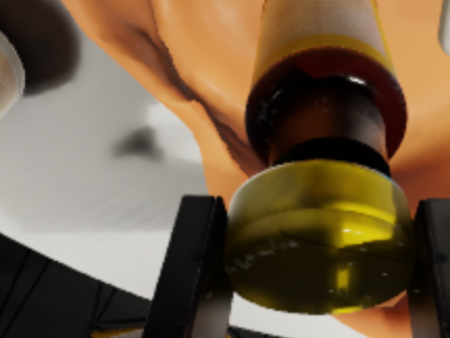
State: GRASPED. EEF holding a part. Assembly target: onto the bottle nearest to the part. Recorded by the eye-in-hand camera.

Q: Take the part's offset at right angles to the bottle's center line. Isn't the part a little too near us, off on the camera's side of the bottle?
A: Yes

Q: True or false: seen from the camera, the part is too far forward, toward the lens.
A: True

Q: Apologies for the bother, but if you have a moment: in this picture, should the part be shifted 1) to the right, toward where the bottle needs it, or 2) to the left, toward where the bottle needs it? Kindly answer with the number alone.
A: 1

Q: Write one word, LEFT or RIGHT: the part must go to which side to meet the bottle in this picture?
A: RIGHT

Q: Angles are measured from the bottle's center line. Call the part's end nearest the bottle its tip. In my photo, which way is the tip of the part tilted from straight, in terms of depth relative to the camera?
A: Toward the camera

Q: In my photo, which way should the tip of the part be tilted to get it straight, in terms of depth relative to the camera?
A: Away from the camera

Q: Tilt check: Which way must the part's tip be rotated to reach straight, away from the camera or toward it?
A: The tip must be rotated 6.7° away from the camera.
